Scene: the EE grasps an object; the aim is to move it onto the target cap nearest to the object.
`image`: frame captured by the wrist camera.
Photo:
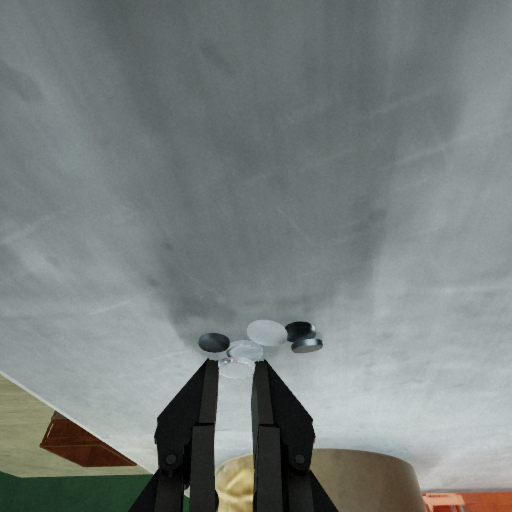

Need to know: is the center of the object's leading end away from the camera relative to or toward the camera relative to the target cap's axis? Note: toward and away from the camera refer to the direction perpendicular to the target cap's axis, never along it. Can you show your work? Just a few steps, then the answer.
Leading end at [236, 365], target cap at [244, 354]
Gap along the axis ≈ 7.3 mm
Pushed straight on, it lands at [237, 352]
Its miss has a component of 1.8 px toward the camera
Scale that way ≈ 0.93 px/mm
Offset = 1.8 / 0.93 = 1.9 mm
=> Toward

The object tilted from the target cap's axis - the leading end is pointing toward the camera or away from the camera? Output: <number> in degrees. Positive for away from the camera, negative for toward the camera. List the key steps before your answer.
Leading end at [236, 365]
10 mm back along its center line: [235, 385]
If it were straight, that would be at [235, 385]
The difference has a component of 0.0 px toward the camera
At about 0.86 px/mm, that's 0.0 / 0.86 = 0.0 mm
Its tail end leans asin(0.0 / 10) = 0° that way
=> 0

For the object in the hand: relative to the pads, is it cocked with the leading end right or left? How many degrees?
Can't tell exactly from this view: somewhere between 10° left and 32° right. I'd look again from closer, or from another side.

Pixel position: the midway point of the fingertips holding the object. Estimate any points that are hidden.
[235, 383]

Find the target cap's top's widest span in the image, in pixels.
37 px

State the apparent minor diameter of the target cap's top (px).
18 px

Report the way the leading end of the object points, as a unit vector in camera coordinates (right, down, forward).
[0.03, -0.71, 0.70]

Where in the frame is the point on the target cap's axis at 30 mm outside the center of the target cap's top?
[242, 415]

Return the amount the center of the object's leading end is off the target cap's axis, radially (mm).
4.2 mm
